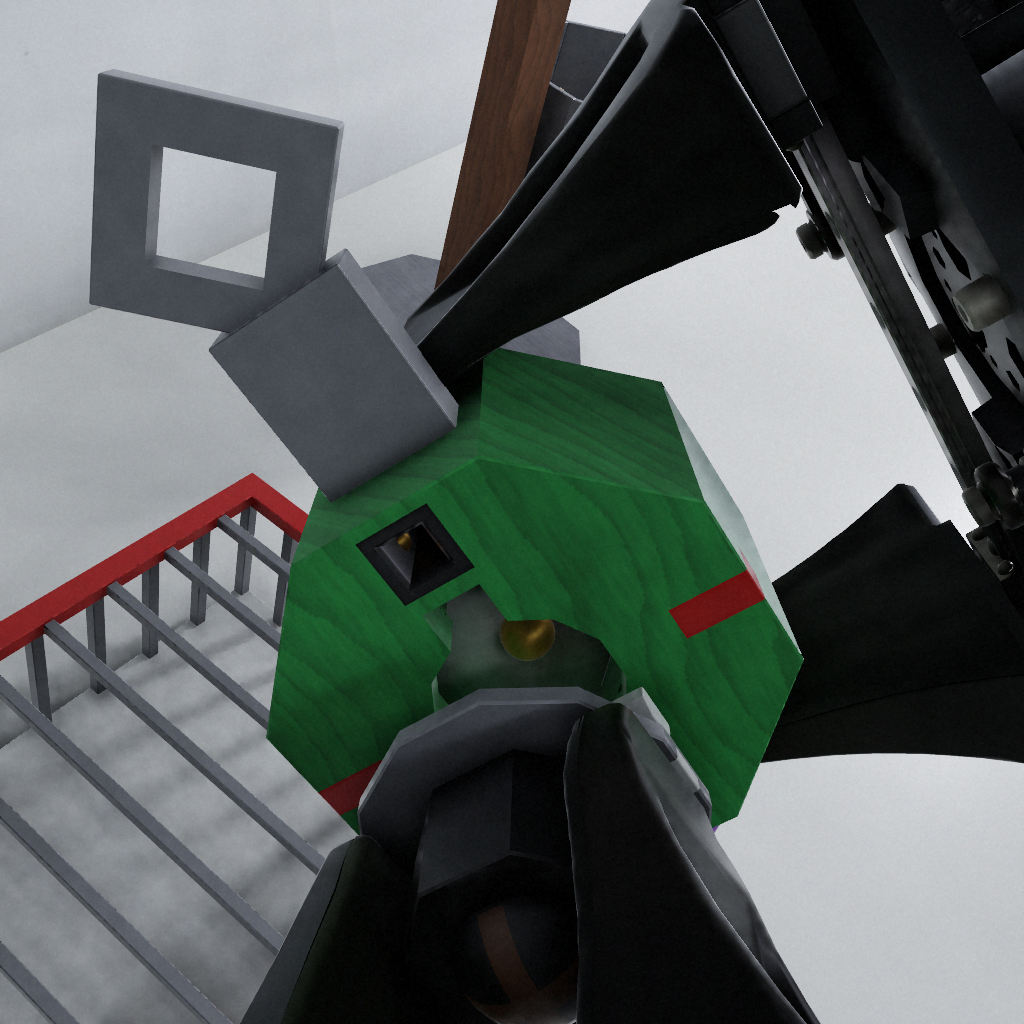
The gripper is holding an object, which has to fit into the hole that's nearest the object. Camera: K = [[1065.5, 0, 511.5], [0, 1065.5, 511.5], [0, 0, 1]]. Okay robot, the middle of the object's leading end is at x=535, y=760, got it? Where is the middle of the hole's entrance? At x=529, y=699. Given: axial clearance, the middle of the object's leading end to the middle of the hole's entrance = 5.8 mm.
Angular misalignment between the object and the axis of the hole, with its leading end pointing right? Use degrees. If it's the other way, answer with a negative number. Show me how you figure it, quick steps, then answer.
Leading end at x=535, y=760
30 mm back along its center line: x=534, y=943
If it were straight, that would be at x=543, y=955
The difference has a component of 8.9 px left
At about 9.71 px/mm, that's 8.9 / 9.71 = 0.9 mm
Its rear end leans asin(0.9 / 30) = 2° that way, so its leading end points right
Final answer: 2
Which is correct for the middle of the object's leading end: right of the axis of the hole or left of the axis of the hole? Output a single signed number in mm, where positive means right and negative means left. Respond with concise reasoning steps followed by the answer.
Leading end at x=535, y=760, hole at x=529, y=699
Gap along the axis ≈ 5.8 mm
Pushed straight in, it lands at x=534, y=730
Its miss has a component of 3.6 px right
Scale that way ≈ 7.58 px/mm
Offset = 3.6 / 7.58 = 0.5 mm
Final answer: 0.5
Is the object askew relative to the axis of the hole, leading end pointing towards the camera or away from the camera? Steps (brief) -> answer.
If it were straight, the object would be seen about 41° from end-on
It's seen about 38° from end-on
Its rear end leans 41 - 38 = 3° towards the camera, so its leading end points away from the camera
Final answer: away
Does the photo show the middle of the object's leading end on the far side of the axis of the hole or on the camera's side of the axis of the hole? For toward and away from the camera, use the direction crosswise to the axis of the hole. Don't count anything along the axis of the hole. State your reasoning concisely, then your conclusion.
Leading end at x=535, y=760, hole at x=529, y=699
Gap along the axis ≈ 5.8 mm
Pushed straight in, it lands at x=534, y=730
Its miss has a component of 31.4 px away from the camera
Scale that way ≈ 6.03 px/mm
Offset = 31.4 / 6.03 = 5.2 mm
Final answer: far side
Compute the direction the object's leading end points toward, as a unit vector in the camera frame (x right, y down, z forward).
[0.03, -0.42, 0.91]
